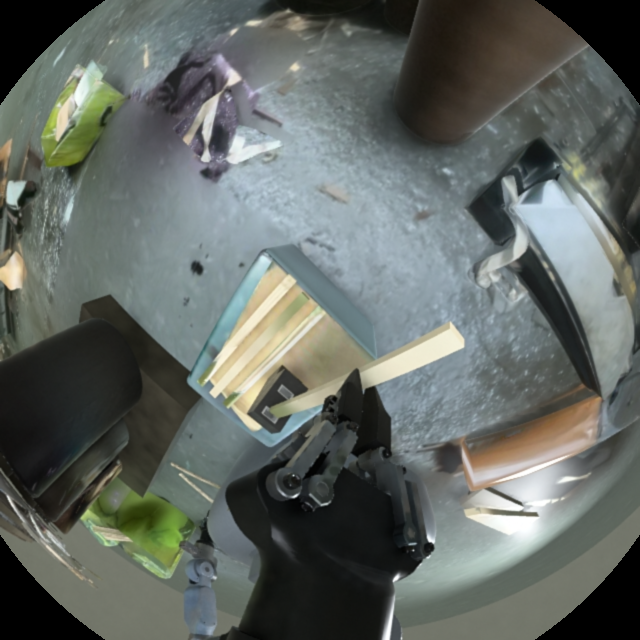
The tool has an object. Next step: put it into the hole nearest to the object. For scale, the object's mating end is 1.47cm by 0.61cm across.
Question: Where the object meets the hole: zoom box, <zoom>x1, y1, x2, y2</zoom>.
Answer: <zoom>220, 370, 320, 470</zoom>
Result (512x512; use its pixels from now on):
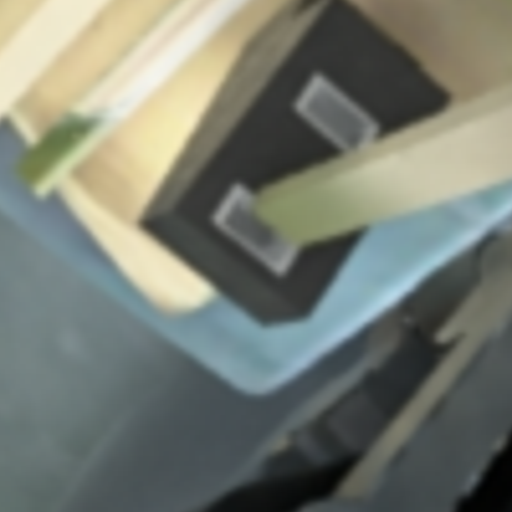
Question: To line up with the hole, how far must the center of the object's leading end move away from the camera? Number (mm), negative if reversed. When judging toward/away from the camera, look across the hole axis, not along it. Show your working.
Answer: Leading end at [277, 218], hole at [259, 229]
Gap along the axis ≈ 8.6 mm
Pushed straight in, it lands at [263, 223]
Its miss has a component of 6.2 px farther from the camera
Scale that way ≈ 3.77 px/mm
Offset = 6.2 / 3.77 = 1.6 mm
So: -1.6
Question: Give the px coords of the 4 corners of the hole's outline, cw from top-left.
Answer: [241, 192], [297, 238], [277, 266], [221, 221]
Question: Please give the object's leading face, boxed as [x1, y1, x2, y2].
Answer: [246, 190, 307, 247]
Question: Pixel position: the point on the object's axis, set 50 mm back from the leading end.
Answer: [370, 185]
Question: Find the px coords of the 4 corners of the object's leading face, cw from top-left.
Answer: [259, 190], [307, 227], [294, 247], [246, 209]
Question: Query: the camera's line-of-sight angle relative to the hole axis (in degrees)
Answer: 23°
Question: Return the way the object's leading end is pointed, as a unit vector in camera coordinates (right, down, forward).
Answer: [-0.53, 0.43, 0.73]
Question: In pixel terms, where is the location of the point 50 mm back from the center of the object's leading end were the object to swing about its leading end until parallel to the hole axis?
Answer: [371, 185]
